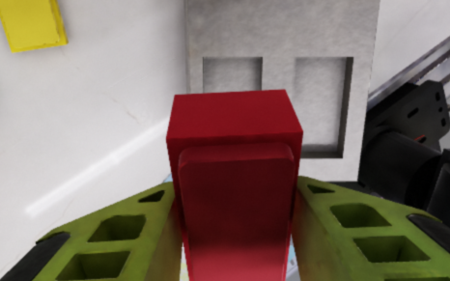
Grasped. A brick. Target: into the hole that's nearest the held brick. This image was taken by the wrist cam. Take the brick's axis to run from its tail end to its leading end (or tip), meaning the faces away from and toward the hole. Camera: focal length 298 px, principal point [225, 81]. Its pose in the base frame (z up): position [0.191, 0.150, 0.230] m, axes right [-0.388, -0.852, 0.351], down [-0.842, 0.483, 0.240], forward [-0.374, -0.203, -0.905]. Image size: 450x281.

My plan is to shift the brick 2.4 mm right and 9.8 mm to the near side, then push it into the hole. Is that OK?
Not yet. That move goes the wrong way. Swing the brick's tail end 15° to the near side, pivoting on its leading end. Turn it 2° clockwise, as seen from its tail end. Shift the brick 2.4 mm right and 9.8 mm to the far side. Then push it straight in.
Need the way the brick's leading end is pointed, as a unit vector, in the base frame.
[0.10, -0.37, -0.92]
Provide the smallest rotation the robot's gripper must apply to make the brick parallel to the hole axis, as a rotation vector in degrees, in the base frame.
[4, 13, -5]
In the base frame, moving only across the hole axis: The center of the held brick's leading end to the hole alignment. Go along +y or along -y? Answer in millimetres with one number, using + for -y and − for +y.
-1.2
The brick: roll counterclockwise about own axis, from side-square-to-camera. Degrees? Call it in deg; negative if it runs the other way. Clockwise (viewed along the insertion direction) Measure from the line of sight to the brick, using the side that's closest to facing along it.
-2
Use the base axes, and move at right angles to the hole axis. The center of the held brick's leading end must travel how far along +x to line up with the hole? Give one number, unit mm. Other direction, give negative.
-10.0
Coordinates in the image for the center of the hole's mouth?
[232, 110]
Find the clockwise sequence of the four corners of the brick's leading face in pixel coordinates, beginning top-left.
[174, 94], [285, 88], [274, 229], [193, 234]
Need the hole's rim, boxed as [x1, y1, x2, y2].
[202, 56, 262, 159]
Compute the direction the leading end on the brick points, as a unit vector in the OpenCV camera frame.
[-0.05, -0.49, 0.87]
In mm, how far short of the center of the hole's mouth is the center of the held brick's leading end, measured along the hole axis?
88.0 mm
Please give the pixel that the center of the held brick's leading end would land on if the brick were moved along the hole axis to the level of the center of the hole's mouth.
[227, 95]
